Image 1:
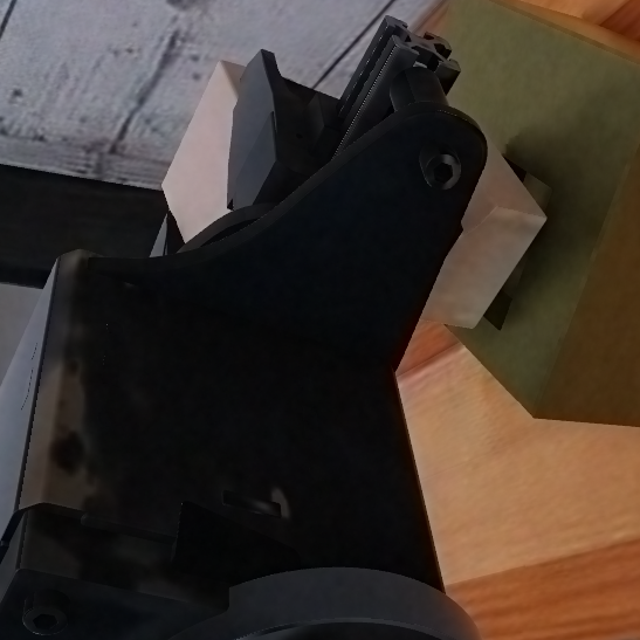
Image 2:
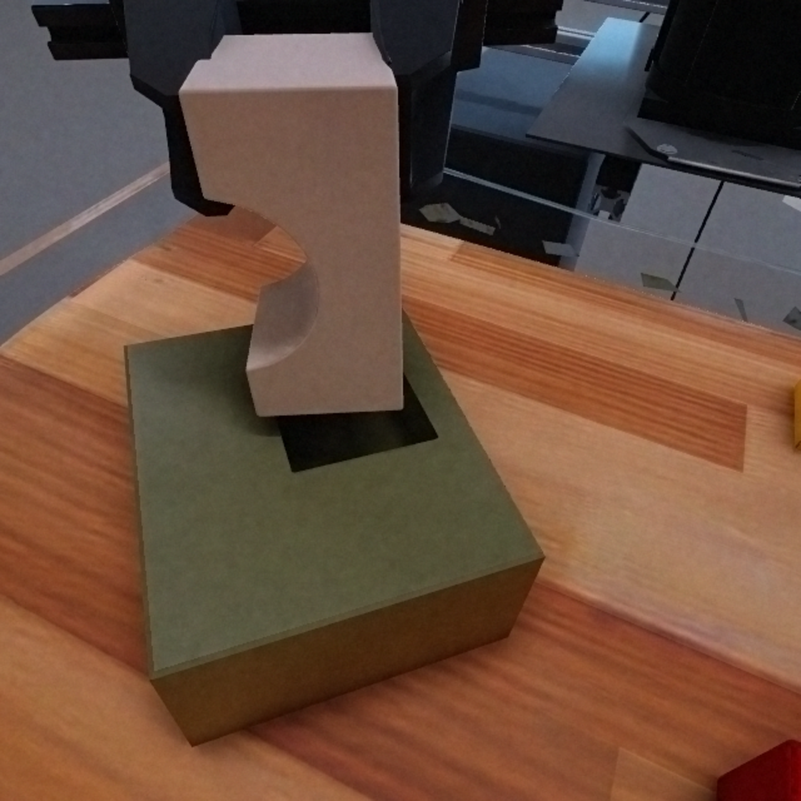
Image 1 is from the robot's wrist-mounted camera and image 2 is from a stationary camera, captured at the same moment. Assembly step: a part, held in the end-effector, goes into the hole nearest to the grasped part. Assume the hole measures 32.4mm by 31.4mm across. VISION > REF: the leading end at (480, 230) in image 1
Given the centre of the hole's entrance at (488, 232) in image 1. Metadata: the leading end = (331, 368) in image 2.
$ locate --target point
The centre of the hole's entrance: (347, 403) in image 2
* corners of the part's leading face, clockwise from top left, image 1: (486, 131), (550, 217), (473, 332), (420, 240)
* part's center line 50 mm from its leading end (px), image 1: (267, 187)
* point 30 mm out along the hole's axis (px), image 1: (365, 211)
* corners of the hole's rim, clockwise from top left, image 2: (262, 370), (391, 346), (439, 438), (292, 473)
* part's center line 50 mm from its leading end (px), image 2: (308, 141)
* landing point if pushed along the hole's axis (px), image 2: (331, 387)
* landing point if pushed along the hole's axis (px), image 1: (504, 234)

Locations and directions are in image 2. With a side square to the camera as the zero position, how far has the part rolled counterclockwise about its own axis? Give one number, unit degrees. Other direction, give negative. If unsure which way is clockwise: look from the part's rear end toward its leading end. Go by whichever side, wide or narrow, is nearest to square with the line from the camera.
-4.3

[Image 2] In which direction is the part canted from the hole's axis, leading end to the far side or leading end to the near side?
near side

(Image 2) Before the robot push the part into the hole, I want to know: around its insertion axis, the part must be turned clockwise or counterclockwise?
Counterclockwise

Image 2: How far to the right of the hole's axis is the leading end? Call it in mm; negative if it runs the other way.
-3.5

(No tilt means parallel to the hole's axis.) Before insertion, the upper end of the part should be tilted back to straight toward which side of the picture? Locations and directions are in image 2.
Right

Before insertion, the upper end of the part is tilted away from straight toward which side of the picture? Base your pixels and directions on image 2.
Left

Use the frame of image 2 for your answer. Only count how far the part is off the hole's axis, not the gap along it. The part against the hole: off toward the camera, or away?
away

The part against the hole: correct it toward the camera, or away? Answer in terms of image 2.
toward the camera
